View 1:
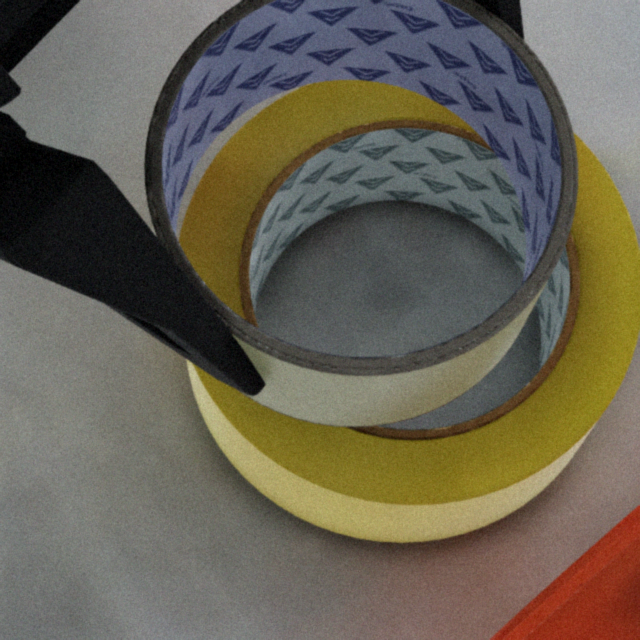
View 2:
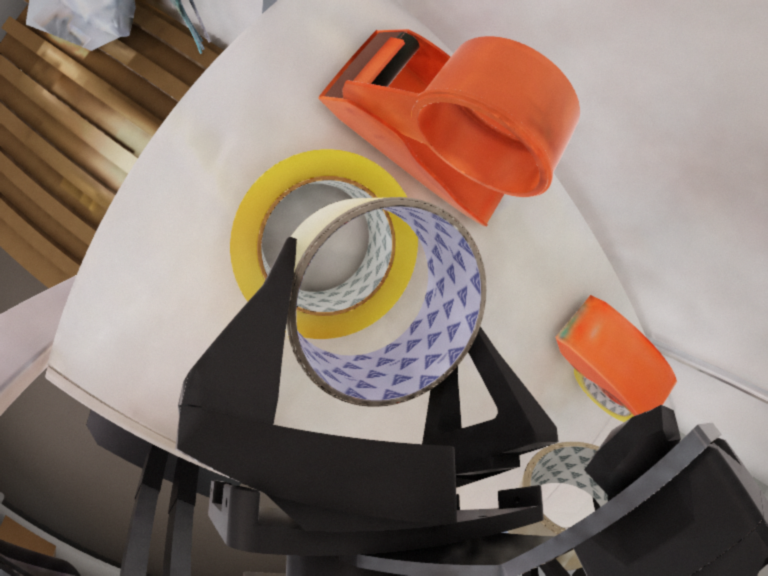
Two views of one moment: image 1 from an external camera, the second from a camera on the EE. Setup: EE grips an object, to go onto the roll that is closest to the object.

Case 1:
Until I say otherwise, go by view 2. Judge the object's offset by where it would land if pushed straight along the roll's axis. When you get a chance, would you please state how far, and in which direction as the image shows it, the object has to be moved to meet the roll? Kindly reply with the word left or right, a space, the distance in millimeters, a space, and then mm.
left 8.5 mm
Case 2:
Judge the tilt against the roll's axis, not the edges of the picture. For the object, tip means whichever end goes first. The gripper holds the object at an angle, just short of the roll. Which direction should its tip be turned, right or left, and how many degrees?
Right, 2 degrees
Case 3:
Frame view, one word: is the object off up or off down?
down
